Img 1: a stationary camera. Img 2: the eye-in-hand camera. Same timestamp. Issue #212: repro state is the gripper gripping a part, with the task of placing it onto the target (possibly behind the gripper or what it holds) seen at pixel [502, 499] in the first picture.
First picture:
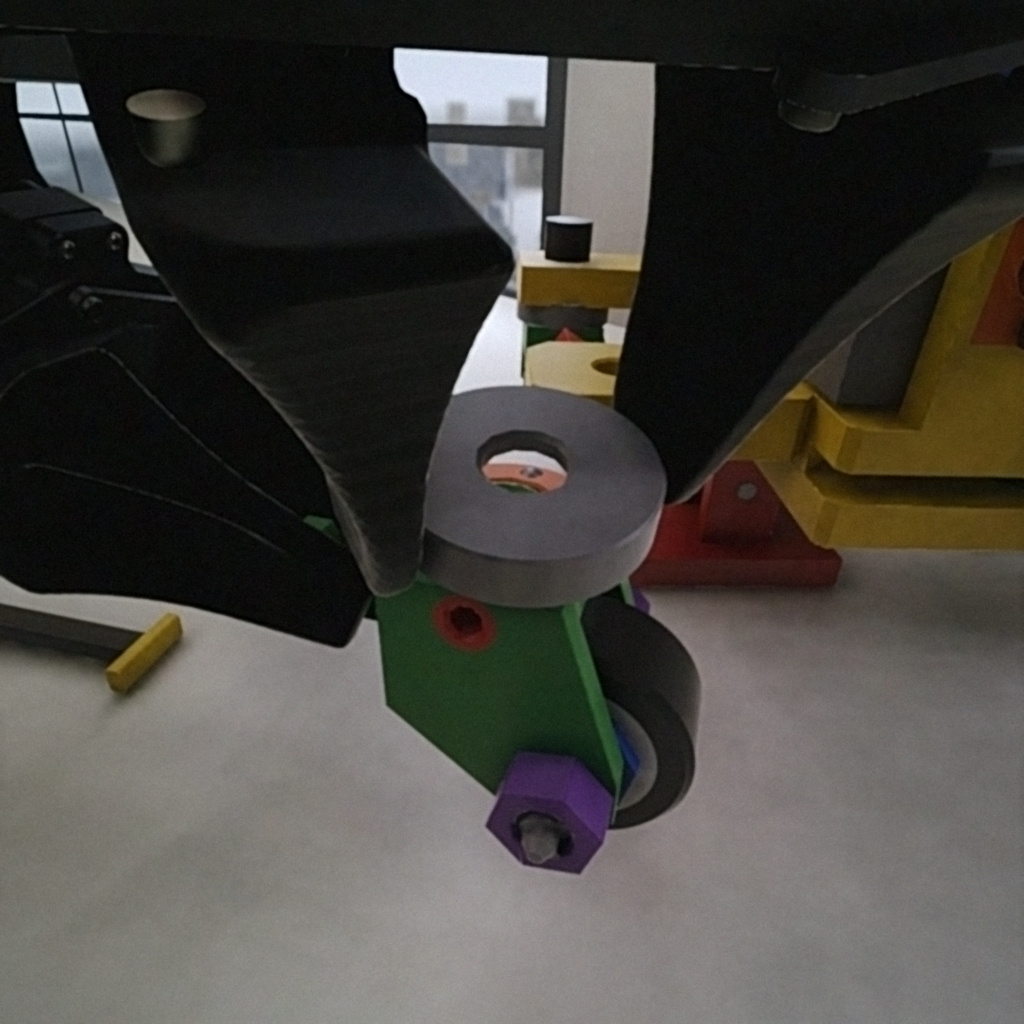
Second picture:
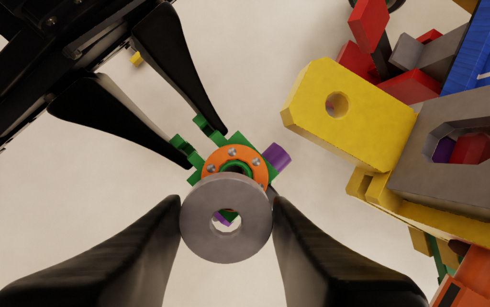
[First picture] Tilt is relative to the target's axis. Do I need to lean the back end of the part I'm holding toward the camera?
No.
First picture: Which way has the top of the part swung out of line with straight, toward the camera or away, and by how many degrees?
Toward the camera, 13°
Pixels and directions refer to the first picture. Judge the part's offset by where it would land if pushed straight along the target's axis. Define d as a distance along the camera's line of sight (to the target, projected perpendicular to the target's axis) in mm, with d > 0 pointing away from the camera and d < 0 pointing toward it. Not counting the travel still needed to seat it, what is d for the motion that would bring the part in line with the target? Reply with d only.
18.4
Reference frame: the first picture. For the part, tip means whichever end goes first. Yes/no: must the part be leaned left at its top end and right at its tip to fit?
yes
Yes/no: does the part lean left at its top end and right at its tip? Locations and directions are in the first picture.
no
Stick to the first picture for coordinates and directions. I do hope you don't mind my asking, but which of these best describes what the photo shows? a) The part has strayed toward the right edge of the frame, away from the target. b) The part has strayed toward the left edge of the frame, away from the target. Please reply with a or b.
a
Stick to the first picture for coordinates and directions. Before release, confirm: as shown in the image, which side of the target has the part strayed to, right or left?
Right
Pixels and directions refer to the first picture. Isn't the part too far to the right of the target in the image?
Yes
